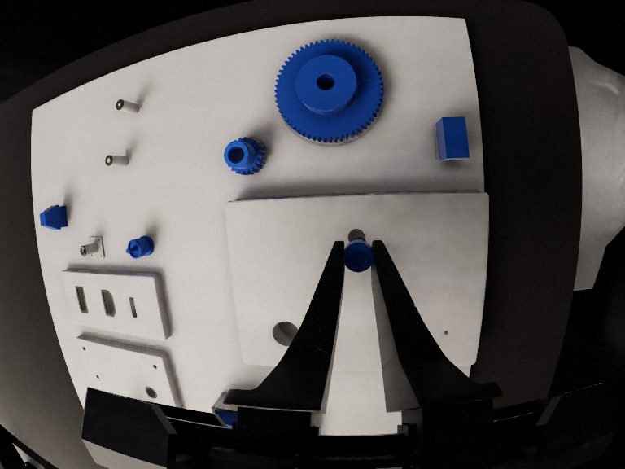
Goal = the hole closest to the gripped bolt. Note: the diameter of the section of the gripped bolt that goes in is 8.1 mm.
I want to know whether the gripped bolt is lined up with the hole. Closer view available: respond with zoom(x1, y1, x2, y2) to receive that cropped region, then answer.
zoom(320, 180, 420, 280)
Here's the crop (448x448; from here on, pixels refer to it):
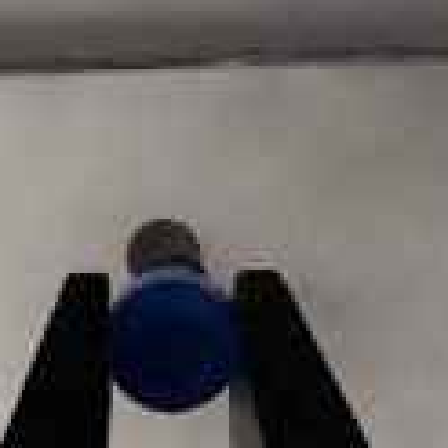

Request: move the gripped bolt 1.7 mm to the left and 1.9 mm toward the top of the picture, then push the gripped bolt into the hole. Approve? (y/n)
Yes. It's already straight, so go ahead.

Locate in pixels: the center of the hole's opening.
(164, 255)

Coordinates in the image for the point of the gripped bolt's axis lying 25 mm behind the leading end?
(172, 341)

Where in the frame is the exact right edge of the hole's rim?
(202, 256)

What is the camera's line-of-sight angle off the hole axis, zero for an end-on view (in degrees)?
9°

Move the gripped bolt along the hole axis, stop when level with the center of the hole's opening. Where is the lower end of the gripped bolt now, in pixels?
(178, 271)

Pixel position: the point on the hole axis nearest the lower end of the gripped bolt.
(161, 274)
